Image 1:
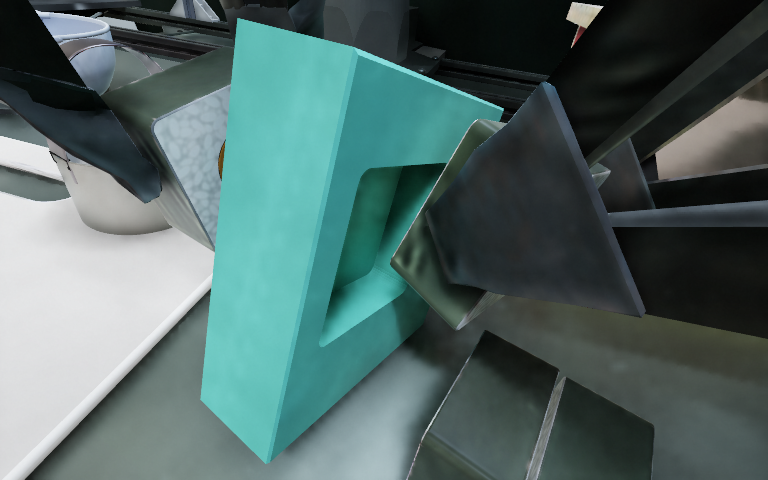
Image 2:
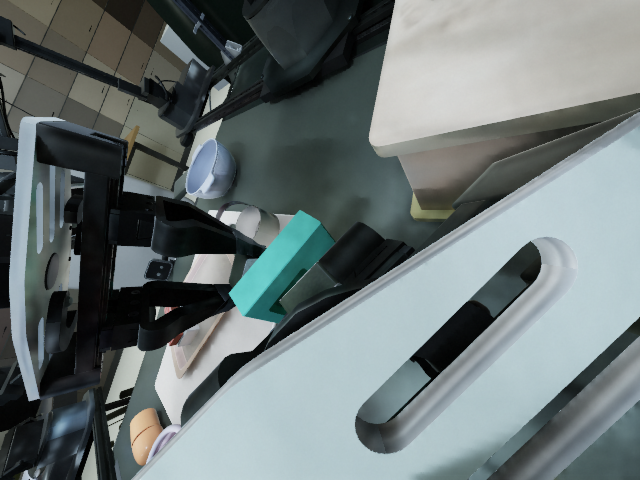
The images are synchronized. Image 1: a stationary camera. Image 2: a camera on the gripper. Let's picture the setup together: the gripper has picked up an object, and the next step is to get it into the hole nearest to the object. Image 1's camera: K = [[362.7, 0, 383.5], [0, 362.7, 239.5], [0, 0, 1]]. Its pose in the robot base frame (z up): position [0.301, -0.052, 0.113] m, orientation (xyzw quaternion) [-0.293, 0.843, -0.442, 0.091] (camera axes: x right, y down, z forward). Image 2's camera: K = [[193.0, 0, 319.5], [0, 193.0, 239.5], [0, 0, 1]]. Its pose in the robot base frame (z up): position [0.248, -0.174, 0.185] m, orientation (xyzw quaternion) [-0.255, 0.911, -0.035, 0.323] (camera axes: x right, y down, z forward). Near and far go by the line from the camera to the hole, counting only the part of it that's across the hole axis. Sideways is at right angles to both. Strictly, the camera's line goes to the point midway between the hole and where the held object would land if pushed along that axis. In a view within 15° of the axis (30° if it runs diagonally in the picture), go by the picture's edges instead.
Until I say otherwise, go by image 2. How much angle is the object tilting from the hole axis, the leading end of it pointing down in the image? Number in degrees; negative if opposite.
-5.2
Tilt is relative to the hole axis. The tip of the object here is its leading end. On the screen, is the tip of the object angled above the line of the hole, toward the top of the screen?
Yes
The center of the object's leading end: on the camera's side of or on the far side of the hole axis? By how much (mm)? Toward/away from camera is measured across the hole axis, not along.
17.3 mm to the camera's side
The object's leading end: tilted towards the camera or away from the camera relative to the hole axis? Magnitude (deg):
13.6° towards
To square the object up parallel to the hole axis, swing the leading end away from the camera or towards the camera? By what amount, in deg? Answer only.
13.6° away
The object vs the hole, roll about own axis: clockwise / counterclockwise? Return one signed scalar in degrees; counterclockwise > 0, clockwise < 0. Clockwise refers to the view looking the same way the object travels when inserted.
3.0
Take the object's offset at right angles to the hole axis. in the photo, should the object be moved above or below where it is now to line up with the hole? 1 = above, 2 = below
2
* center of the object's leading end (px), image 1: (463, 193)
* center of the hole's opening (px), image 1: (390, 247)
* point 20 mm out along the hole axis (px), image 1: (466, 286)
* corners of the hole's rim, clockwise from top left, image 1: (362, 167), (449, 162), (405, 291), (316, 351)
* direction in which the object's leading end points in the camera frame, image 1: [-0.66, -0.62, 0.42]
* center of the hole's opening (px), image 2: (299, 295)
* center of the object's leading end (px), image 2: (307, 282)
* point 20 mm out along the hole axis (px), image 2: (315, 311)
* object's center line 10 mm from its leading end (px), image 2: (315, 292)
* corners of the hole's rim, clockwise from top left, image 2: (302, 267), (324, 282), (296, 318), (267, 310)
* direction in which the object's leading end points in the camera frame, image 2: [-0.65, -0.62, 0.43]
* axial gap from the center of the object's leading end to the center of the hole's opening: 8.3 mm
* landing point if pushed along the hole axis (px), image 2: (300, 276)
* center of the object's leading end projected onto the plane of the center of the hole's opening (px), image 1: (433, 181)
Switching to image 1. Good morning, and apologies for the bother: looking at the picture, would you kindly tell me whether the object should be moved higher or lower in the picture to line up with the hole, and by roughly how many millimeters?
Lower, by 18.8 mm
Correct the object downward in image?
Yes
